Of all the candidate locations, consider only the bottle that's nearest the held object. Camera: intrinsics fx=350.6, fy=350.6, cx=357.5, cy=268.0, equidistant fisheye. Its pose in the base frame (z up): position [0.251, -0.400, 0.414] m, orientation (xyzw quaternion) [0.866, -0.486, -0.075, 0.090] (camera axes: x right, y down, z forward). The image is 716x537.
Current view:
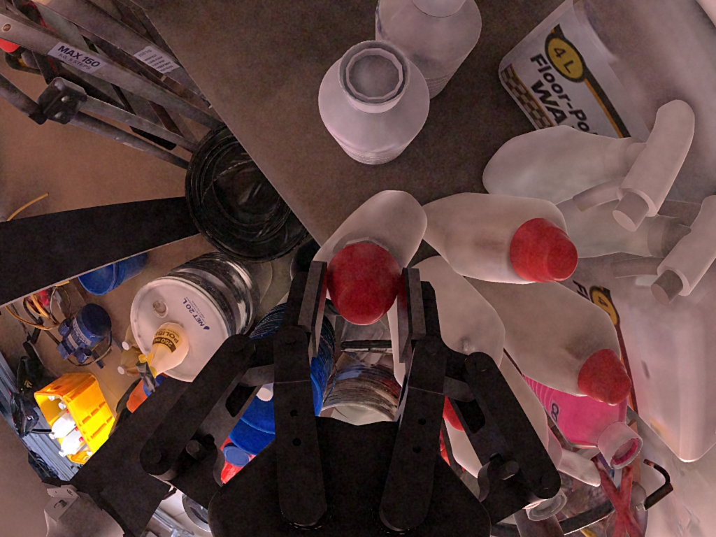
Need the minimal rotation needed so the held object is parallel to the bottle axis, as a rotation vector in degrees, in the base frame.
[-3, 4, 0]
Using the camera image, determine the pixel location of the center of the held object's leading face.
(363, 279)
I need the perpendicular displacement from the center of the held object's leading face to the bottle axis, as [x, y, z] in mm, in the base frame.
[3.2, 2.0, 0.0]
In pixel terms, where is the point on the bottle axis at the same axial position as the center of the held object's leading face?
(363, 271)
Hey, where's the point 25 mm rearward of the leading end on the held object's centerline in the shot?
(362, 300)
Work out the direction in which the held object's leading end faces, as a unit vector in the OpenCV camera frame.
[0.03, -0.31, 0.95]
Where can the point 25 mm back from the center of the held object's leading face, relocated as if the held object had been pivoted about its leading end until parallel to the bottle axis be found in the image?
(361, 295)
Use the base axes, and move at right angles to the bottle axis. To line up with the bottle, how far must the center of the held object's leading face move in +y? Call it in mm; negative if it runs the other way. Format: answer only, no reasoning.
2.0
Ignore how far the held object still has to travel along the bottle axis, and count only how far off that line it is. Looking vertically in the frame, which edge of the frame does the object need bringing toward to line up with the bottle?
The top edge
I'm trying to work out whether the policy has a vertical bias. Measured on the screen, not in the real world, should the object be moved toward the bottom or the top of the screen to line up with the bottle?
Top
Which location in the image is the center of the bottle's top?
(363, 268)
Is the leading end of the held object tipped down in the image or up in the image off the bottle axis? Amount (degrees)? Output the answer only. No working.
Up, 5°
